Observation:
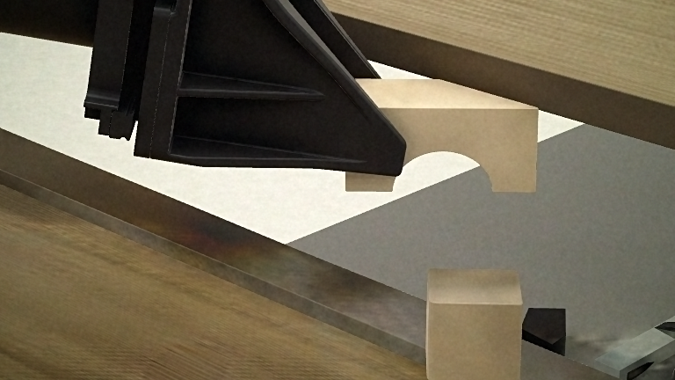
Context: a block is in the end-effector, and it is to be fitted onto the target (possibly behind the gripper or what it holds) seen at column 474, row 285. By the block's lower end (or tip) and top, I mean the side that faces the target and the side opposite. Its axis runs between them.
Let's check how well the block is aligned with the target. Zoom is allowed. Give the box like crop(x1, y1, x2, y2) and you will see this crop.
crop(290, 10, 630, 350)
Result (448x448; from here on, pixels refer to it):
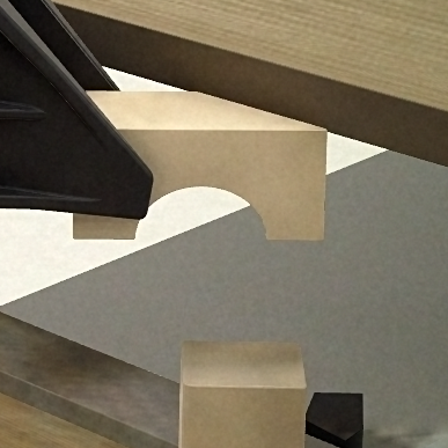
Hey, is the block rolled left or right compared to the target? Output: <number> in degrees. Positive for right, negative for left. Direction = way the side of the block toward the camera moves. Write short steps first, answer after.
Across its lower end, its midline runs from (73, 218) to (320, 219)
Matched to the target, that would run from (73, 218) to (320, 219)
So it's rolled about 0°
=> 0
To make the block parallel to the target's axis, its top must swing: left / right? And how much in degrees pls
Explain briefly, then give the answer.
Lower end at (196, 219)
20 mm back along its center line: (198, 143)
If it were straight, that would be at (198, 143)
The difference has a component of 0.7 px left
At about 4.03 px/mm, that's 0.7 / 4.03 = 0.2 mm
Its top leans asin(0.2 / 20) = 1° that way, so its lower end points right
=> 1° right
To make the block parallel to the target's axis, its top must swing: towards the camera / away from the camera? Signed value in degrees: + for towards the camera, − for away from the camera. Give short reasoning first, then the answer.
If it were straight, the block would be seen about 69° from end-on
It's seen about 69° from end-on
Its top leans 69 - 69 = 0°
=> 0
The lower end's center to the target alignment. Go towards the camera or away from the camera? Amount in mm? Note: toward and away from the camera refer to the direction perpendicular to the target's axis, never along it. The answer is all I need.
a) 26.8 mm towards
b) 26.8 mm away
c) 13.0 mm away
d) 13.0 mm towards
d
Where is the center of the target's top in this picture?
(242, 362)
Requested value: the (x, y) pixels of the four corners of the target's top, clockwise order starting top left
(180, 339), (300, 341), (307, 387), (182, 385)
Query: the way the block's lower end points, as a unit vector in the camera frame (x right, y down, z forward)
[0.00, 0.93, 0.37]
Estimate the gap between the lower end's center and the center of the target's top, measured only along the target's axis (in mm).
33.3
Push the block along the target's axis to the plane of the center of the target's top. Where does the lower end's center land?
(193, 340)
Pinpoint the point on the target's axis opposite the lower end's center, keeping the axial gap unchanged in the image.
(246, 239)
